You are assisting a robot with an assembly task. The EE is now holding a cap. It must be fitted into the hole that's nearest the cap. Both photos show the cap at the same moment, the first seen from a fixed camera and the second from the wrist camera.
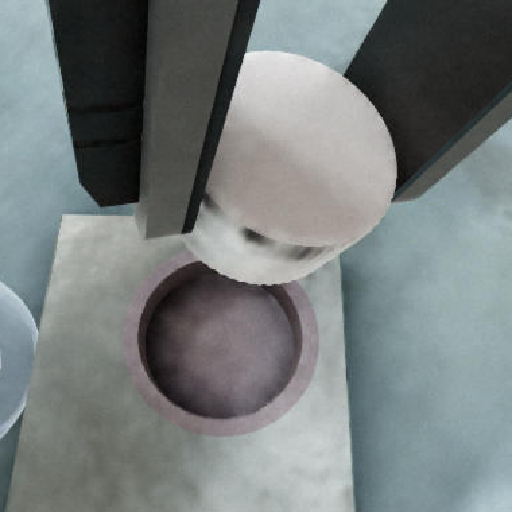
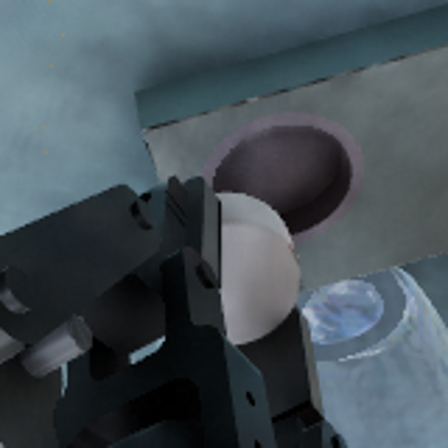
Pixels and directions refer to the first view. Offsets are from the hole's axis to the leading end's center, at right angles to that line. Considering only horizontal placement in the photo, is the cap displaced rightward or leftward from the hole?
It's displaced rightward.

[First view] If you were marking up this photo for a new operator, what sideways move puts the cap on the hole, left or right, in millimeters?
Left, 3.3 mm

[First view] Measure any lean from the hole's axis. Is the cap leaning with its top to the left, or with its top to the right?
Top to the right

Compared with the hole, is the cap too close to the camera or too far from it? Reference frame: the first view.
Too far
